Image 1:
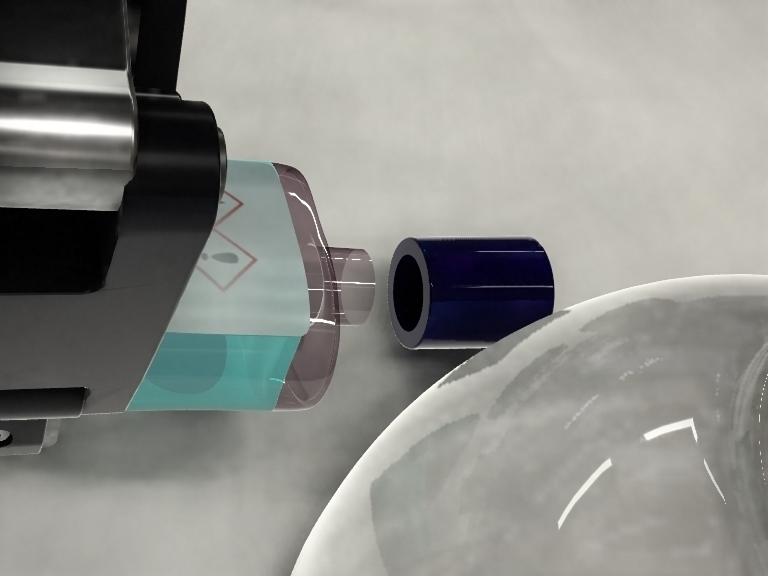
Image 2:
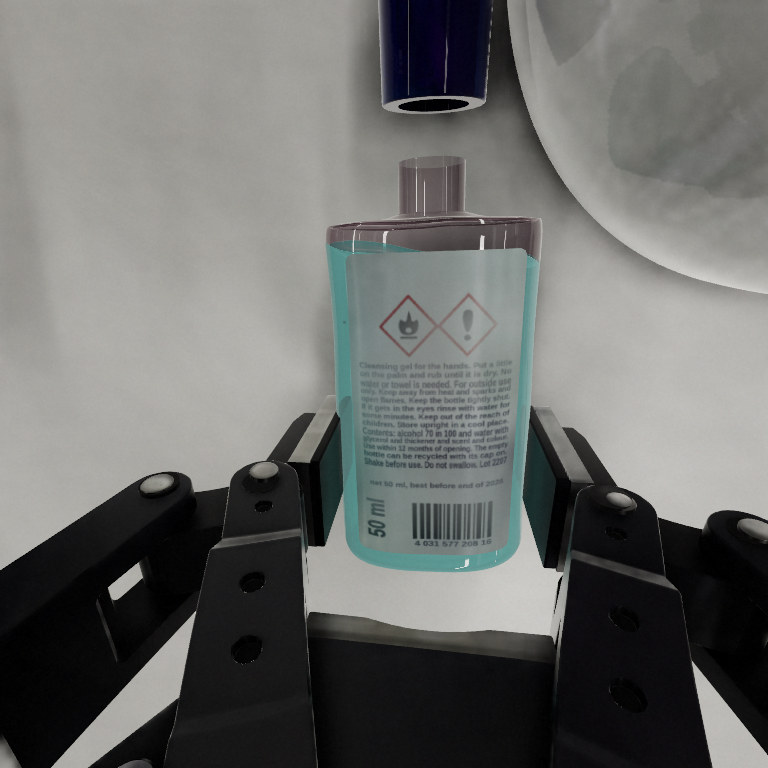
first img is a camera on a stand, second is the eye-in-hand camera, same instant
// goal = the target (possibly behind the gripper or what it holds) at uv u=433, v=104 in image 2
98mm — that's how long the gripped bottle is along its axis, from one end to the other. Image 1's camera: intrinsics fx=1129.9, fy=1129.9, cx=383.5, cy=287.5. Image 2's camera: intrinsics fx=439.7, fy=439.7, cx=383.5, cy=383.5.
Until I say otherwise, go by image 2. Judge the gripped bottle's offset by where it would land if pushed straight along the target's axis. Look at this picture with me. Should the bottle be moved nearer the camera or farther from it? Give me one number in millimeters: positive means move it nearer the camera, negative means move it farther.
-1.8 mm
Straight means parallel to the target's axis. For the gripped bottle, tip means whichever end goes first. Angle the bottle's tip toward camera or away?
toward
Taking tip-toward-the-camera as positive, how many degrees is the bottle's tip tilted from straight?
-5 degrees
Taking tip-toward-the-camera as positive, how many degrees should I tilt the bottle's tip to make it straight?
5 degrees
